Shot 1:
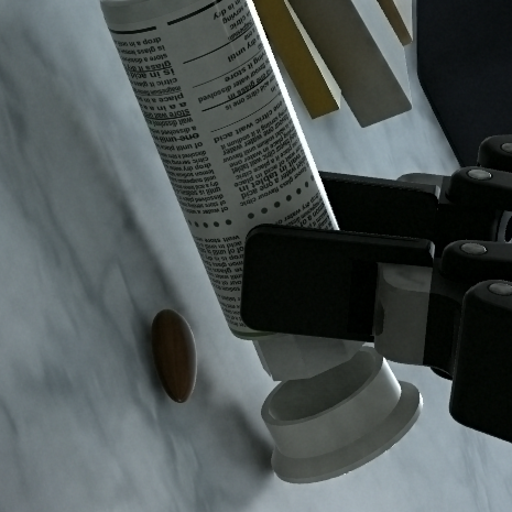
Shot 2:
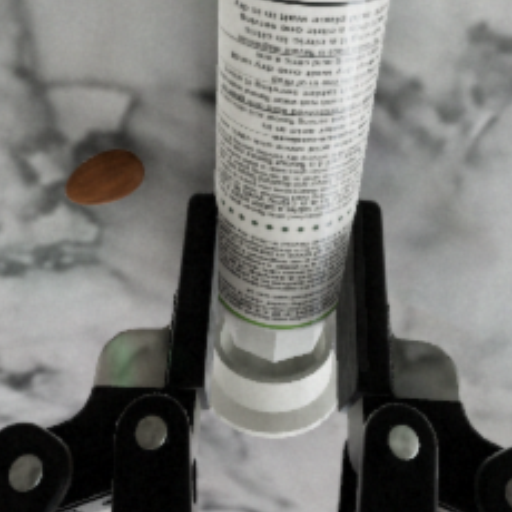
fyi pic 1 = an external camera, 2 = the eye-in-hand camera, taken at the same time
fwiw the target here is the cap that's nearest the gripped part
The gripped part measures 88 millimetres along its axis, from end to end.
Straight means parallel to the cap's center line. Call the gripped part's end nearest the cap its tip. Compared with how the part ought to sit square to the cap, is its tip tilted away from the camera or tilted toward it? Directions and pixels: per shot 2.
Away from the camera
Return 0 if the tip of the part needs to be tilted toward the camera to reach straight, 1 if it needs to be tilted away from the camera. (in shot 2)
0
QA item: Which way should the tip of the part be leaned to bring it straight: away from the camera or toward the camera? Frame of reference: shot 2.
The tip should be leaned 6° toward the camera.
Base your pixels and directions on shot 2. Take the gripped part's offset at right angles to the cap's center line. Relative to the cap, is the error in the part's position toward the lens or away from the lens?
Toward the lens
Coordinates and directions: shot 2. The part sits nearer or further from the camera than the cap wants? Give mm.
Nearer, 2.2 mm.
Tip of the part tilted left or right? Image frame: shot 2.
Left
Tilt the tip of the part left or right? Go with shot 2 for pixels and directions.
Right
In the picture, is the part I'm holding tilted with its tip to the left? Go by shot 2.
Yes
